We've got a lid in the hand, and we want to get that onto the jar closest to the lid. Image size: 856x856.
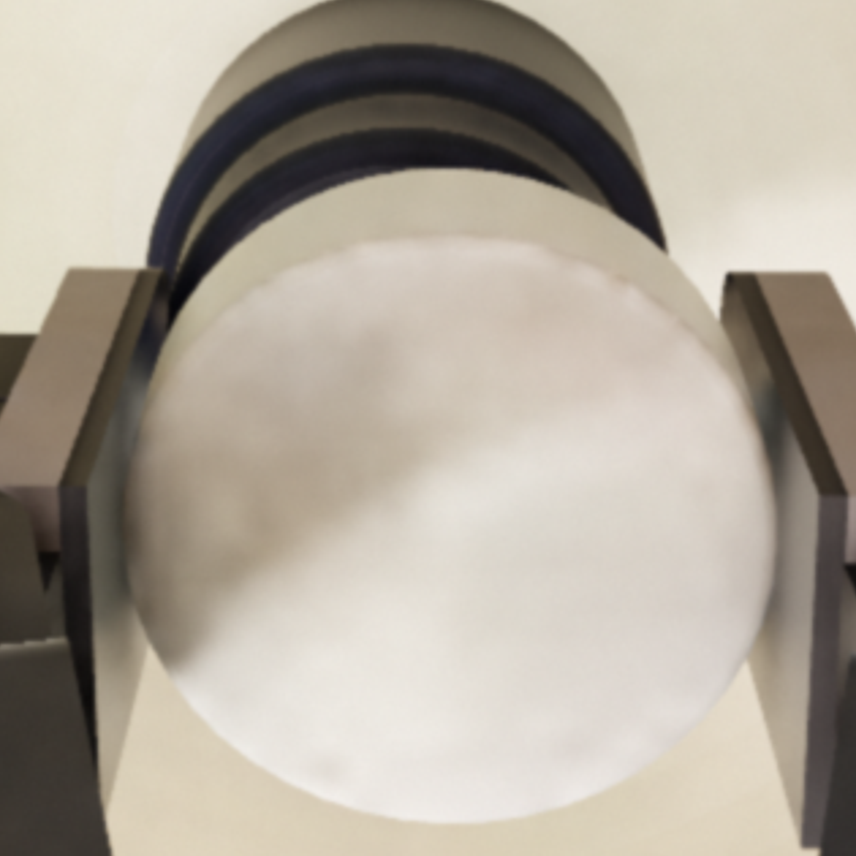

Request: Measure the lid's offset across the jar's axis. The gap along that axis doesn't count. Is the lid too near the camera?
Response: No

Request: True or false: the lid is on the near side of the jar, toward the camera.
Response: False

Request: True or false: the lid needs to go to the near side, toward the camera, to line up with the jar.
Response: True

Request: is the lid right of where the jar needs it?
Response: yes

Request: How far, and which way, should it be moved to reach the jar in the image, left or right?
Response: 3 mm left

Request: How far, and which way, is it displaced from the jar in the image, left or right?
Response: 3 mm right
